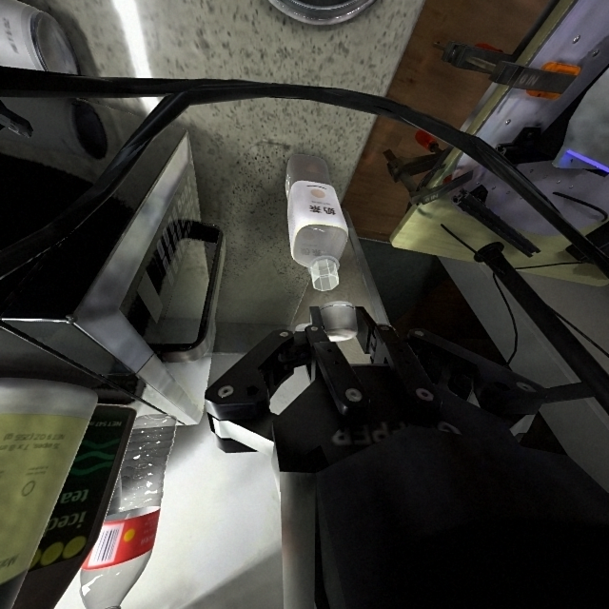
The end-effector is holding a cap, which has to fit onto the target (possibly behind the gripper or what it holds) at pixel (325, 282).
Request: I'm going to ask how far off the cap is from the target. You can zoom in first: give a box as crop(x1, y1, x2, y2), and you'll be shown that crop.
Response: crop(280, 250, 420, 390)
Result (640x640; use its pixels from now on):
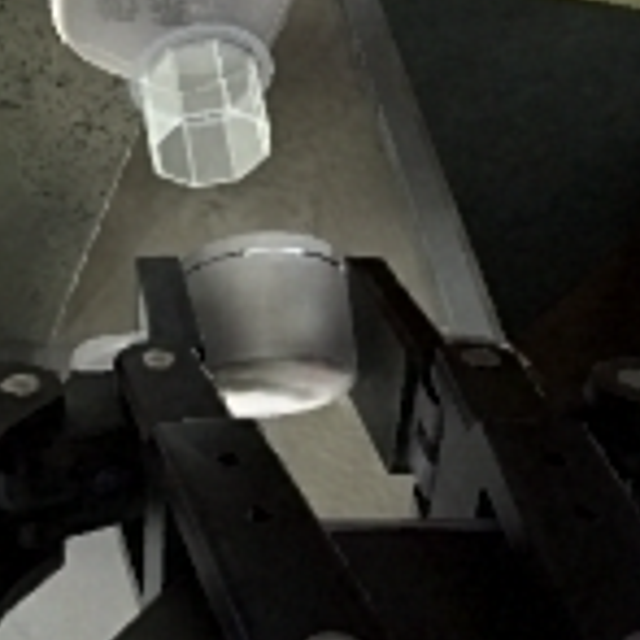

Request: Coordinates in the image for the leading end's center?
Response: [257, 271]

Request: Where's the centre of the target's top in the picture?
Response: [211, 149]

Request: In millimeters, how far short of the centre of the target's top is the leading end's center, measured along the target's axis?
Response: 36 mm

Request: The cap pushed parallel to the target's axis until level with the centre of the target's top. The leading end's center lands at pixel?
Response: [225, 118]

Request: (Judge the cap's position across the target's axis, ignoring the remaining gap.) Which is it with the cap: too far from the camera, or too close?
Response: Too close to the camera, 9 mm.

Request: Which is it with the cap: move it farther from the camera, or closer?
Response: Move it farther from the camera, 9 mm.

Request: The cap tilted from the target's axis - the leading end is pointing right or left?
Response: right

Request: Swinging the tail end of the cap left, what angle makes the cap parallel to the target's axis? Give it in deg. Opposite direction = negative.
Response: -6.3

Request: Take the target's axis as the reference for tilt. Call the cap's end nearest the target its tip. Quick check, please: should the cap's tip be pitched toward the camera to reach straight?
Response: No

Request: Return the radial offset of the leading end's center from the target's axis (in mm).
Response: 10 mm
